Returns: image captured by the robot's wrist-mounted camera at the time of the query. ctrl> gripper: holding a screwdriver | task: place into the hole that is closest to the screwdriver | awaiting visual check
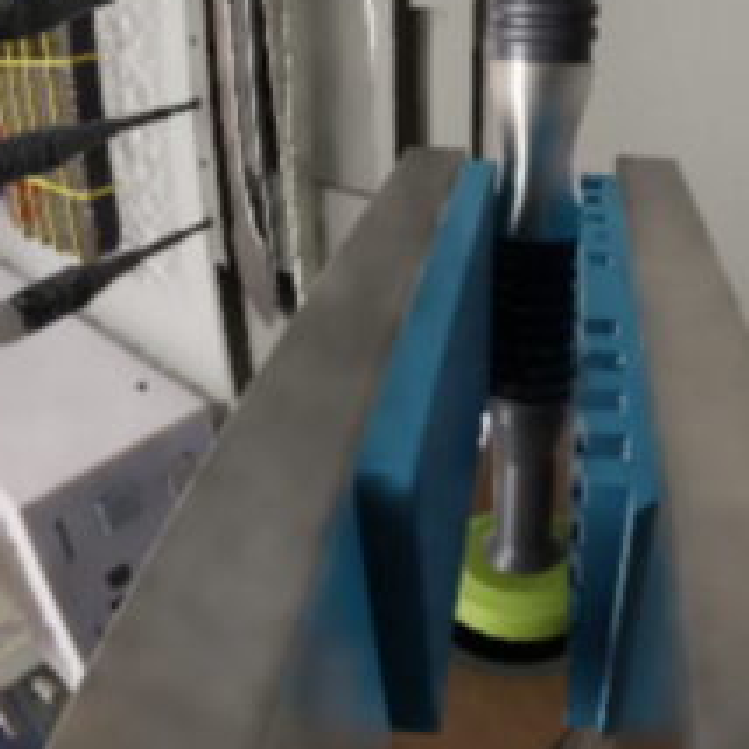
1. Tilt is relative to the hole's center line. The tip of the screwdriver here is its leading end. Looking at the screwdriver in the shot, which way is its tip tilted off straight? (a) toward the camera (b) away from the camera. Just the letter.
a
